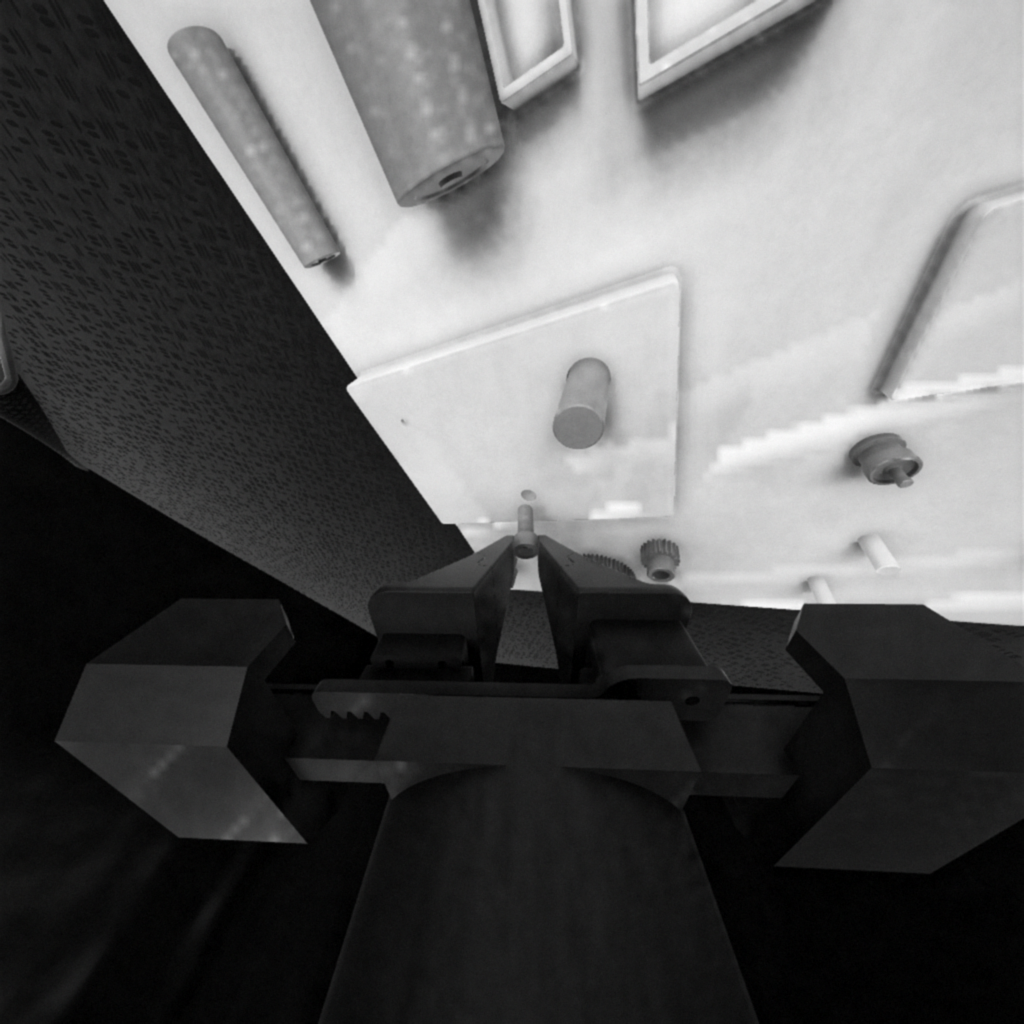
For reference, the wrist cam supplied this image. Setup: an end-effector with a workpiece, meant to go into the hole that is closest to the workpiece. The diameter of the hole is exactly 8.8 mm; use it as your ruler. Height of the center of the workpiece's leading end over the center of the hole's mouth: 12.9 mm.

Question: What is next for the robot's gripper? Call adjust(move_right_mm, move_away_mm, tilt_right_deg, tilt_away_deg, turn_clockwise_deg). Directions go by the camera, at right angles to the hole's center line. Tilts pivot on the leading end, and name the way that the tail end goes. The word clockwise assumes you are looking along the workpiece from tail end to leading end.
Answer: adjust(-0.6, 2.2, -14, 4, 0)

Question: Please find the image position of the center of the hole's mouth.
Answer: (528, 495)

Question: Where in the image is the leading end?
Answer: (525, 509)

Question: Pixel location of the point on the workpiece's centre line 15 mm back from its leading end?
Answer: (525, 530)

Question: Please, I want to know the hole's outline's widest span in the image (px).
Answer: 15

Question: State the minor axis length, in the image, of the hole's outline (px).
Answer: 11

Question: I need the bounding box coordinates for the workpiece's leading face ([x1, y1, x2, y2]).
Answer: [517, 504, 532, 514]

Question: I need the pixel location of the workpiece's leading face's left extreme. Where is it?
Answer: (517, 508)

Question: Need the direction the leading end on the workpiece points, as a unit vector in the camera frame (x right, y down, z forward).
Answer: [0.02, -0.73, 0.69]

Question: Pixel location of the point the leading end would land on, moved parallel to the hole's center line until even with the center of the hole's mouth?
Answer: (530, 493)

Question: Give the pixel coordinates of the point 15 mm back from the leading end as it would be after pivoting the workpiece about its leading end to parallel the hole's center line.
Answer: (518, 530)
